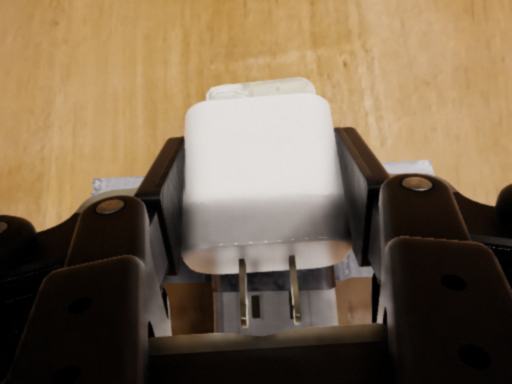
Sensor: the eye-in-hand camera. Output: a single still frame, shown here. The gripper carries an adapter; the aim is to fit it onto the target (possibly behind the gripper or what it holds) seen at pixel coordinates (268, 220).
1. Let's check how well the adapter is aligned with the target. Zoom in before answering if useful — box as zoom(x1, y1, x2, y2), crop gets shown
zoom(170, 100, 420, 350)
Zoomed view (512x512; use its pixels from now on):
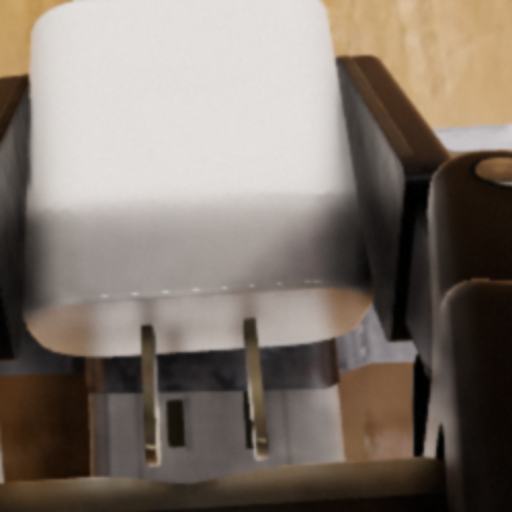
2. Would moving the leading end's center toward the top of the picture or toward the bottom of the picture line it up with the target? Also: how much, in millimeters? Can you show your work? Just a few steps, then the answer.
Leading end at (192, 216), target at (201, 247)
Gap along the axis ≈ 11.8 mm
Pushed straight on, it lands at (198, 229)
Its miss has a component of 17.6 px toward the top of the picture
Scale that way ≈ 5.88 px/mm
Offset = 17.6 / 5.88 = 3.0 mm
So: Down, 3.0 mm
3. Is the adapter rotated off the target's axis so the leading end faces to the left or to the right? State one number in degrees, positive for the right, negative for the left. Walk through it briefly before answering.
Leading end at (192, 216)
20 mm back along its center line: (186, 157)
If it were straight, that would be at (178, 188)
The difference has a component of 7.9 px to the right
At about 7.71 px/mm, that's 7.9 / 7.71 = 1.0 mm
Its upper end leans asin(1.0 / 20) = 3° that way, so its leading end points to the left
So: -3
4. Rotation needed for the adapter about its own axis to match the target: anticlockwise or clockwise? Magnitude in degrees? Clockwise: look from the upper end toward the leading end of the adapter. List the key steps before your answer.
Across its leading end, its midline runs from (82, 224) to (303, 209)
Matched to the target, that would run from (82, 222) to (303, 211)
So it's rolled about 1° anticlockwise
So: Clockwise, 1°
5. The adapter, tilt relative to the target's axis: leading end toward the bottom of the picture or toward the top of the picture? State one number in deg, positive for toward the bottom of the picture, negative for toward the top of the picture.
12
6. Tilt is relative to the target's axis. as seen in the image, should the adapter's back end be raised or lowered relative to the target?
it should be lowered.
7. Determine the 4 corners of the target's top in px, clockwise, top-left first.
(83, 120), (307, 103), (332, 389), (88, 399)
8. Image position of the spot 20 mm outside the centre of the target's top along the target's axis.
(190, 226)
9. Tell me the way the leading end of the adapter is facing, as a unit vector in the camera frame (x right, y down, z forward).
[0.05, 0.42, 0.91]
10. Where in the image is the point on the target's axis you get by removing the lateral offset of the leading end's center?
(195, 236)
